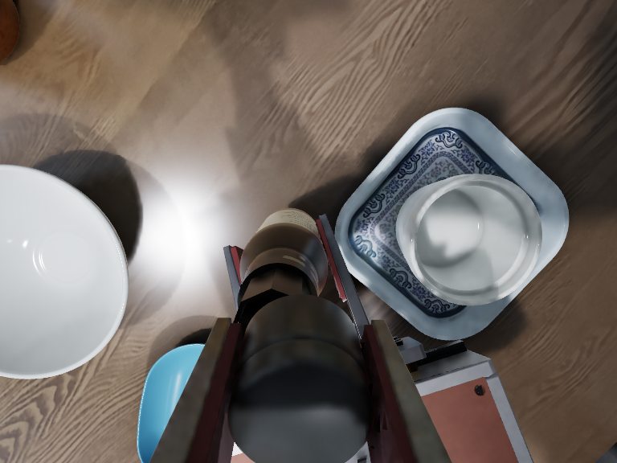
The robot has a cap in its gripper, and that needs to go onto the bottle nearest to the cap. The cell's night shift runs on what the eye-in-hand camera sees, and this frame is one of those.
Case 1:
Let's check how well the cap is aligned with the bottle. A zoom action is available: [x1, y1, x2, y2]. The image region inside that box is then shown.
[190, 220, 420, 450]
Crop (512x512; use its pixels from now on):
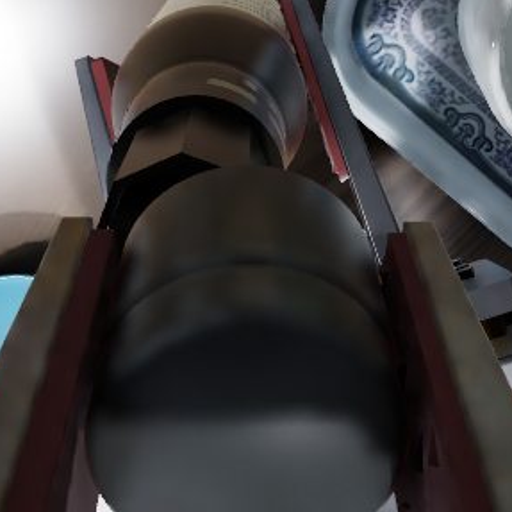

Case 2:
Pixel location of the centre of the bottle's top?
[185, 243]

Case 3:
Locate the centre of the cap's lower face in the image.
[247, 280]

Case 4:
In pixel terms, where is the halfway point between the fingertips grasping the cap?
[246, 303]

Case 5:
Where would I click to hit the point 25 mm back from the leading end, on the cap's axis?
[247, 439]

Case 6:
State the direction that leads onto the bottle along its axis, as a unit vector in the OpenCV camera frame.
[-0.02, -0.16, 0.99]

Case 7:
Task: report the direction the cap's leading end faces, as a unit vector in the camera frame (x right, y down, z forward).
[-0.02, -0.29, 0.96]

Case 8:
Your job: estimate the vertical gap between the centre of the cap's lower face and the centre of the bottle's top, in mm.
12 mm

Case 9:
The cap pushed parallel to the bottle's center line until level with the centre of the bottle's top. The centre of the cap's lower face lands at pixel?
[247, 240]

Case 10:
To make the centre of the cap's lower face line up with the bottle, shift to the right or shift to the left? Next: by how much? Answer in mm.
Left, 8 mm

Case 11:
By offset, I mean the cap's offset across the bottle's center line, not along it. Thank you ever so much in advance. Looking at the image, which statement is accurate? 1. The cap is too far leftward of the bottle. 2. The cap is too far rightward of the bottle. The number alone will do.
2

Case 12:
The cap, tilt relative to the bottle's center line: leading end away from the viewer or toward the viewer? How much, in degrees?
Toward, 8°

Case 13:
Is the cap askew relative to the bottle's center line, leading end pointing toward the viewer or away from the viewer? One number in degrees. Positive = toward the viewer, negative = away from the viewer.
8

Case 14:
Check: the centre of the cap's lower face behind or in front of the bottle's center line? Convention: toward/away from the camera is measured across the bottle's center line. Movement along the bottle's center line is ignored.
In front

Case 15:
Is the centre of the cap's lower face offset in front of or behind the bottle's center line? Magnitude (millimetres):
In front, 1 mm
